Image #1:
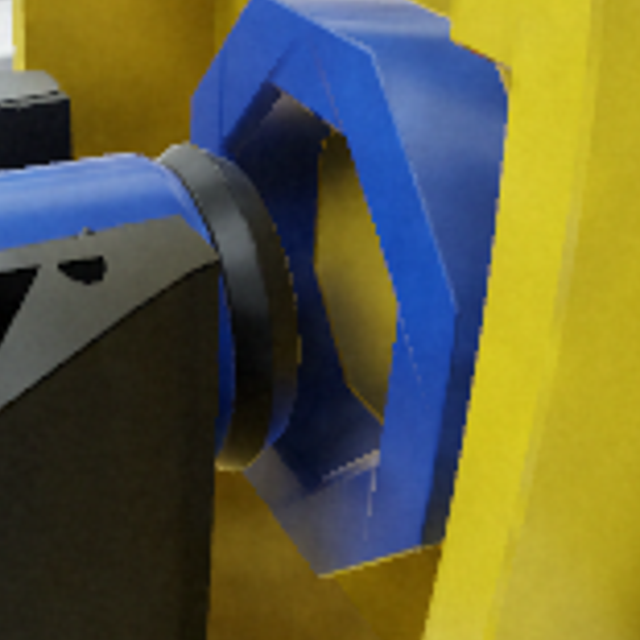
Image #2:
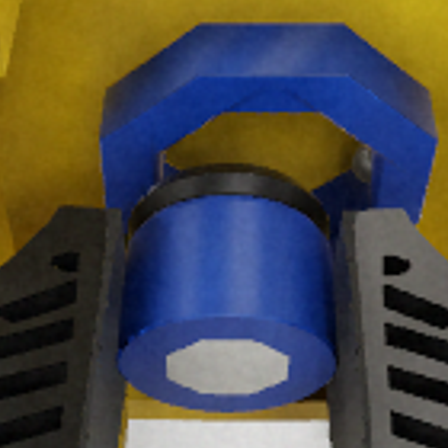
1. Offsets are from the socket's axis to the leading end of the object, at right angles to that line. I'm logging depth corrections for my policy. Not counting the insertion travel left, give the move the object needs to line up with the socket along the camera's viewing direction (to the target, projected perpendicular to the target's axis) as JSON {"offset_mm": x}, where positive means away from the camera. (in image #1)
{"offset_mm": -4.6}

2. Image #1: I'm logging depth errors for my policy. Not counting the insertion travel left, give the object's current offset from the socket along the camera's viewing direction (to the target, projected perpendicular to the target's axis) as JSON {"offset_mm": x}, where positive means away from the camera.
{"offset_mm": 4.6}
